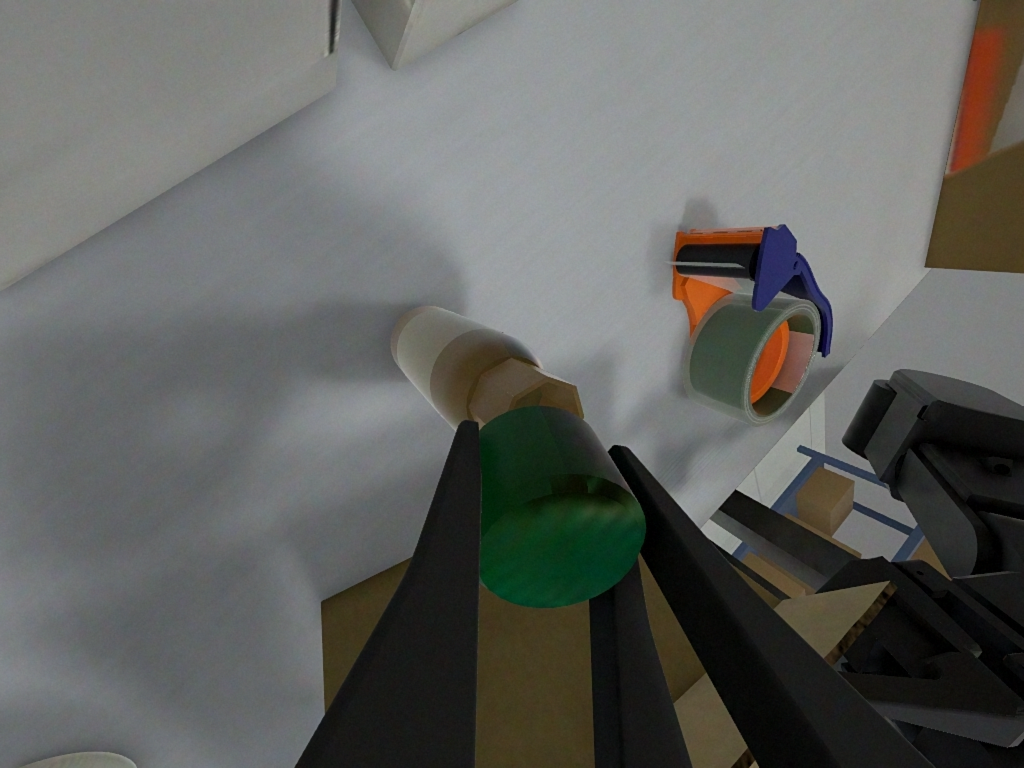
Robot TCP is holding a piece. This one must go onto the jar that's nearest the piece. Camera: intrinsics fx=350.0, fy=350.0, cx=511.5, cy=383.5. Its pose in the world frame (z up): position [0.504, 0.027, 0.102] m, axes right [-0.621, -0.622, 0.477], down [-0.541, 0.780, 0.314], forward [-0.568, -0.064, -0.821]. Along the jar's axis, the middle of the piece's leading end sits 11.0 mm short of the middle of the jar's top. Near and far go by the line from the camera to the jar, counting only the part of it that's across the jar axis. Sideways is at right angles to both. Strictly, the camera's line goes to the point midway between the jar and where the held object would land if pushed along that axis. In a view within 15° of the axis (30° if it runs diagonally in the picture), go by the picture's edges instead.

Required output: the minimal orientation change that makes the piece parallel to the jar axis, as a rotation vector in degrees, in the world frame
[19, -11, 0]
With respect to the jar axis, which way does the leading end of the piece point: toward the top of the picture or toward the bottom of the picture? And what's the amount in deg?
19 degrees up
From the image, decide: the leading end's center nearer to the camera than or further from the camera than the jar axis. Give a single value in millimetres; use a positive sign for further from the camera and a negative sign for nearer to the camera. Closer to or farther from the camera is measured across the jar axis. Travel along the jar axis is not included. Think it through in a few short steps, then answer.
Leading end at [534, 466], jar at [544, 425]
Gap along the axis ≈ 11.0 mm
Pushed straight on, it lands at [510, 444]
Its miss has a component of 14.3 px nearer to the camera
Scale that way ≈ 2.94 px/mm
Offset = 14.3 / 2.94 = 4.9 mm
Answer: -4.9
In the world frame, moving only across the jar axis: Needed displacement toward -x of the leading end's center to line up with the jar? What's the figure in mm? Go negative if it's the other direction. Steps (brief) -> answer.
Move toward the bottom of the picture ≈ -9.0 mm, along [0.03, 1.00, 0.00]
Move further from the camera ≈ 4.9 mm, along [-1.00, 0.03, 0.00]
x: -9.0 × 0.03 + 4.9 × -1.0 = -5.2 mm
Answer: 5.2
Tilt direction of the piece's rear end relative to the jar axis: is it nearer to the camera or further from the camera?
Nearer
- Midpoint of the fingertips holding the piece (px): [539, 447]
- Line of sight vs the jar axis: 43 degrees
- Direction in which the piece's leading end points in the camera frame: [-0.12, -0.44, 0.89]
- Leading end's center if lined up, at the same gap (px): [570, 445]
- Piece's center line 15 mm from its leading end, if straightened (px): [576, 506]
